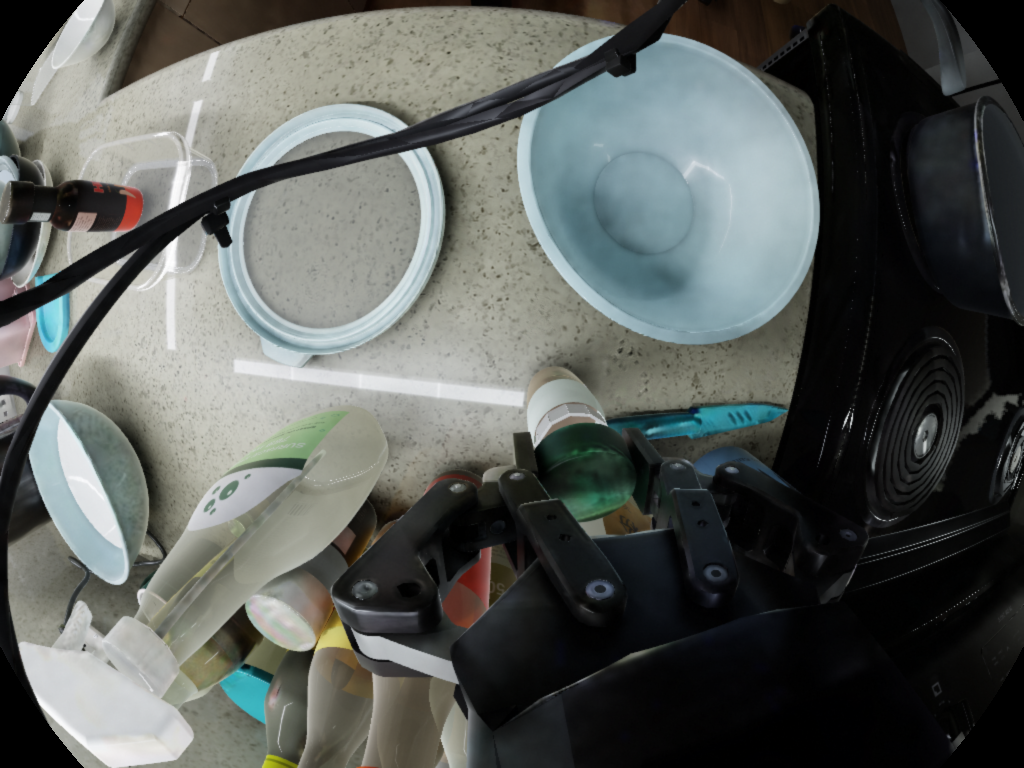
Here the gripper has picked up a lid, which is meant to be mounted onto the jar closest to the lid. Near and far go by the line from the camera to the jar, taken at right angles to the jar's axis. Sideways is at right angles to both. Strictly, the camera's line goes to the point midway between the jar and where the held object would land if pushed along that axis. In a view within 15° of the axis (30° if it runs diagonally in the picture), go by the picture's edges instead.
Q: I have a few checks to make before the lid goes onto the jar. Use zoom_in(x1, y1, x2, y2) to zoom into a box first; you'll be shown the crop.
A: zoom_in(480, 390, 660, 570)
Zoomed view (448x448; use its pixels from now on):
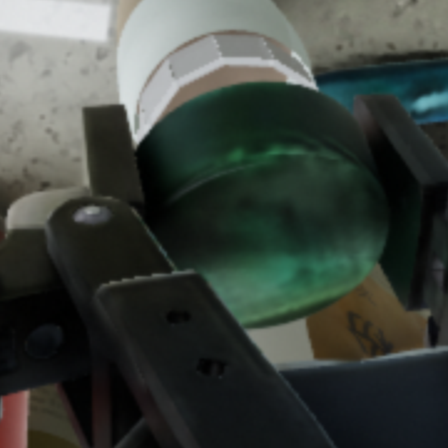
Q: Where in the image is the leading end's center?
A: [247, 176]
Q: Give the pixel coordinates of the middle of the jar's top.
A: [239, 150]
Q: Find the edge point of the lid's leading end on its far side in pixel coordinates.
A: [279, 251]
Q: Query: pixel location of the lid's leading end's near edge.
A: [208, 88]
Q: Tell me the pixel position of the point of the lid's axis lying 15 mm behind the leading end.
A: [262, 242]
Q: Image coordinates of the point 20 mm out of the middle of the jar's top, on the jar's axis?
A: [257, 198]
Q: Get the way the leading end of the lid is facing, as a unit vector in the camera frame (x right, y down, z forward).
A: [-0.03, -0.54, 0.84]
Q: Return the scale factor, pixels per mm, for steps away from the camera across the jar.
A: 4.9
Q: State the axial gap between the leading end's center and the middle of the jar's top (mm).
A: 15.2 mm
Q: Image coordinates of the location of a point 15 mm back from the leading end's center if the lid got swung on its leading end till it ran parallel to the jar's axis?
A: [262, 217]
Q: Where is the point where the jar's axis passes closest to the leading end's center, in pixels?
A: [252, 185]
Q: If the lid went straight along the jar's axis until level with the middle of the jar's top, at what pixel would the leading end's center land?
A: [234, 141]
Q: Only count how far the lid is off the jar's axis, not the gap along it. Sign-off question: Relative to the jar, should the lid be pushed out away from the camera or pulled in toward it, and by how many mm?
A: Out away from the camera, 2.0 mm
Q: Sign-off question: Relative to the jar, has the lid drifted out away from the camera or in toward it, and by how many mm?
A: In toward the camera, 2.0 mm
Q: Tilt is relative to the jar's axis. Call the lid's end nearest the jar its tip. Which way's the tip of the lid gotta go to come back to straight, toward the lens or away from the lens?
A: Away
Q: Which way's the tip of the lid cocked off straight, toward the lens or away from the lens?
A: Toward
